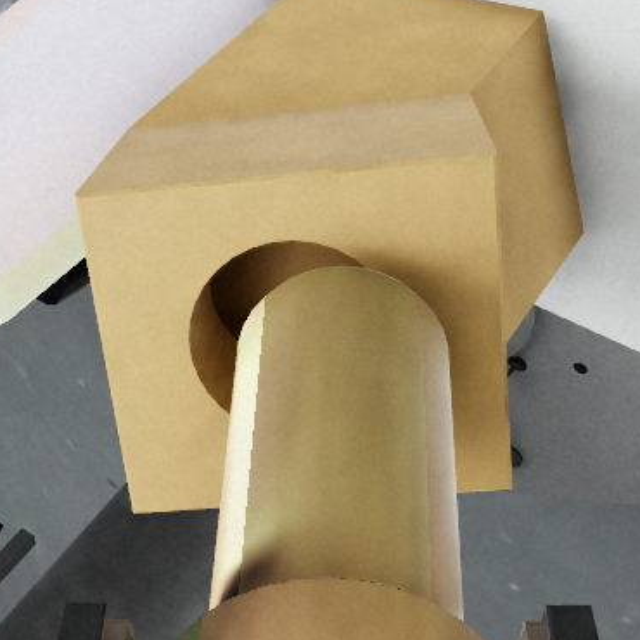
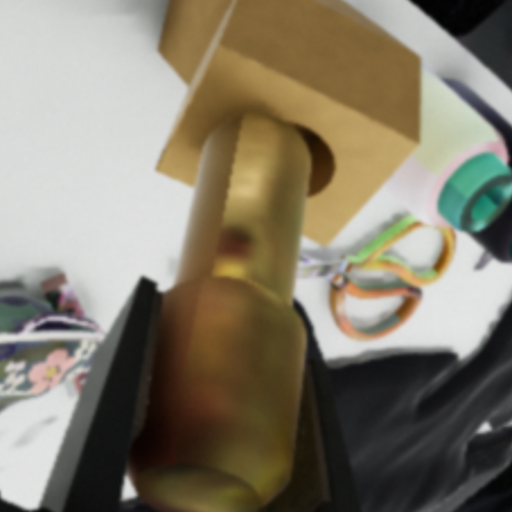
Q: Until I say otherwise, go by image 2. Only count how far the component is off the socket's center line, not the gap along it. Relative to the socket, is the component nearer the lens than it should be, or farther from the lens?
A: Nearer
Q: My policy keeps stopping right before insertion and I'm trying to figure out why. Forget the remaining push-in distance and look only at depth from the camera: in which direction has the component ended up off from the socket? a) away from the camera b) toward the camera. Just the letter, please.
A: b
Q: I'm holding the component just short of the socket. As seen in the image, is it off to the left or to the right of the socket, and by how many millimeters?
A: To the left, 7.3 mm
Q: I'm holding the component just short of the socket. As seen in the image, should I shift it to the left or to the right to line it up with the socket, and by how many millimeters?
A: To the right, 7.3 mm
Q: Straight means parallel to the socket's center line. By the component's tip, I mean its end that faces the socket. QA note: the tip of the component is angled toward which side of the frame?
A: Left
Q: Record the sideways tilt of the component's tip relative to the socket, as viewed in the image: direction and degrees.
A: Left, 3°
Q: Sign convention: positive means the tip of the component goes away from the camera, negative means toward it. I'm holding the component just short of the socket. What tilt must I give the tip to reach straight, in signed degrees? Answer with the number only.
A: -9
